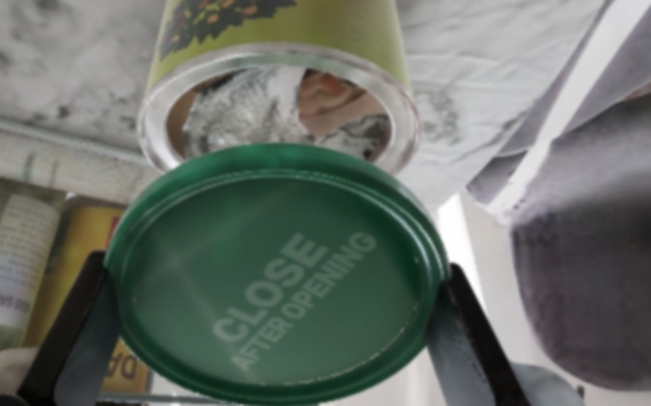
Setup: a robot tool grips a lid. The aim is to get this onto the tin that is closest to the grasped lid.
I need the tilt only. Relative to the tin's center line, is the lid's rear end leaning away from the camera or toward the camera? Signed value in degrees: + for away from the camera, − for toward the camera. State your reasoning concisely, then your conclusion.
If it were straight, the lid would be seen about 75° from end-on
It's seen about 47° from end-on
Its rear end leans 75 - 47 = 28° toward the camera, so its leading end points away from the camera
So: -28

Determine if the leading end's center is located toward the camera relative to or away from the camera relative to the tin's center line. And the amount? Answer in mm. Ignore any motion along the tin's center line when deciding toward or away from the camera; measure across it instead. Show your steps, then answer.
Leading end at [275, 287], tin at [278, 151]
Gap along the axis ≈ 40.2 mm
Pushed straight on, it lands at [278, 157]
Its miss has a component of 6.7 px away from the camera
Scale that way ≈ 1.71 px/mm
Offset = 6.7 / 1.71 = 3.9 mm
So: away, 3.9 mm
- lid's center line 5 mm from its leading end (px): [275, 302]
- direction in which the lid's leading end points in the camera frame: [0.00, -0.50, 0.87]
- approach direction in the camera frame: [0.02, -0.84, 0.54]
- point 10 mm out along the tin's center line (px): [277, 179]
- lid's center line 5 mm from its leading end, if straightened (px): [275, 306]
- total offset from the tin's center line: 3.9 mm
